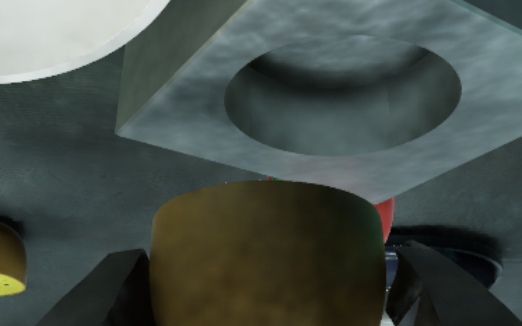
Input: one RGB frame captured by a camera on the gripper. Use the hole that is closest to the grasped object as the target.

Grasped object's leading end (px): (265, 223)
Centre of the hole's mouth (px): (339, 104)
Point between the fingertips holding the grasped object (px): (268, 239)
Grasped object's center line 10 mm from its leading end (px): (266, 271)
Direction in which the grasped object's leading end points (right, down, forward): [-0.02, -0.86, 0.52]
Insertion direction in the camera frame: [0.00, -0.86, 0.51]
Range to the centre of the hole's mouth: 14.9 cm
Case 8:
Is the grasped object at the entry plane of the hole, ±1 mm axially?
No
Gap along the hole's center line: 0.027 m
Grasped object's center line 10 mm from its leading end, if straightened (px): (265, 272)
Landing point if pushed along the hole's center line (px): (264, 110)
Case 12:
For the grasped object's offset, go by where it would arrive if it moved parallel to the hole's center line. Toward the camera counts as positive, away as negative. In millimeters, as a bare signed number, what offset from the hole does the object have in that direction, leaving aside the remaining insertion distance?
-1
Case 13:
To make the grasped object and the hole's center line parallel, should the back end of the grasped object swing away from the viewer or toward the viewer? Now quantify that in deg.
1 degree away
